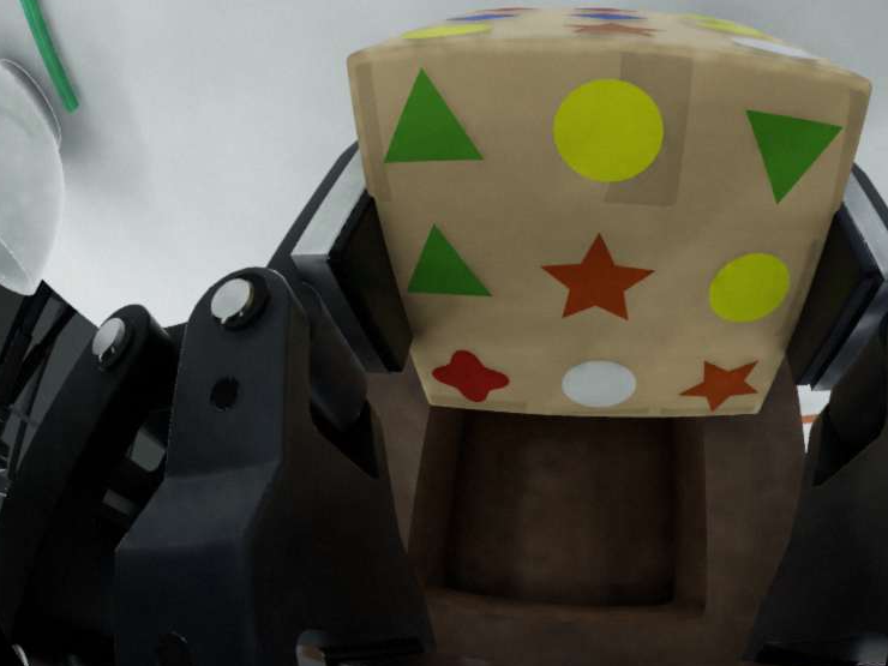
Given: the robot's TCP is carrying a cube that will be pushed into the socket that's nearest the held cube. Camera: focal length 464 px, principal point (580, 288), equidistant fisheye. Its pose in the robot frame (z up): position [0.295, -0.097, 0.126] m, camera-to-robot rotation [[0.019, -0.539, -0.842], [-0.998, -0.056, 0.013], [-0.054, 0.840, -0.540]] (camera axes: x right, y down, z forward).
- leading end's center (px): (594, 312)
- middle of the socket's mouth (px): (560, 478)
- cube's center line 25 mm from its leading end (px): (600, 197)
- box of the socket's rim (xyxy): [402, 340, 706, 619]
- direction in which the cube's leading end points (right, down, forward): [-0.03, 0.79, 0.61]
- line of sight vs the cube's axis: 49°
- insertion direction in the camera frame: [-0.02, 0.54, 0.84]
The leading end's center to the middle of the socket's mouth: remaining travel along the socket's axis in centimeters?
Hard to tell from nearly end-on: probably 0.80 to 1.90 cm. A side view would help.
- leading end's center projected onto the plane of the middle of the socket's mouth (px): (591, 346)
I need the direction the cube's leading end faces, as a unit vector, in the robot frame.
[-0.94, -0.01, 0.34]
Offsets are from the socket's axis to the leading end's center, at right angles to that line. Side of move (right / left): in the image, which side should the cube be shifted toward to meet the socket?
Left
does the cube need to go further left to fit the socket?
yes
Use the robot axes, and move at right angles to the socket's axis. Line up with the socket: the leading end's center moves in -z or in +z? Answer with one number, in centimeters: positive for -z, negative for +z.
-3.02
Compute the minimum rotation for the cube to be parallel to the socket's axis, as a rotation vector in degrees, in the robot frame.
[0, -20, -1]
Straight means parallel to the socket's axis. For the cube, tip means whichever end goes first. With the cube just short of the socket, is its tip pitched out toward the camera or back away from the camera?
Out toward the camera
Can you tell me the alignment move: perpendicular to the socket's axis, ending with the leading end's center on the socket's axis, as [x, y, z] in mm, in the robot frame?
[0.0, 4.8, 30.2]
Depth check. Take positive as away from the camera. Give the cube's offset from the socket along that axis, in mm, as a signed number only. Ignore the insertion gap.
+30.1
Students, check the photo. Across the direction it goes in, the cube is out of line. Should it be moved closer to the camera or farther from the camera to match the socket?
Closer
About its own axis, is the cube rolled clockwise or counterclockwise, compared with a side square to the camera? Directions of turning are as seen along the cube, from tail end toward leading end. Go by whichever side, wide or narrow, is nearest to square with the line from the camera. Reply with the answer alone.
counterclockwise
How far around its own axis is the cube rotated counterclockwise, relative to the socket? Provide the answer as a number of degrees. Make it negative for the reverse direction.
+1
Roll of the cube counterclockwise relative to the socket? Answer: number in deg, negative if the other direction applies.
+1
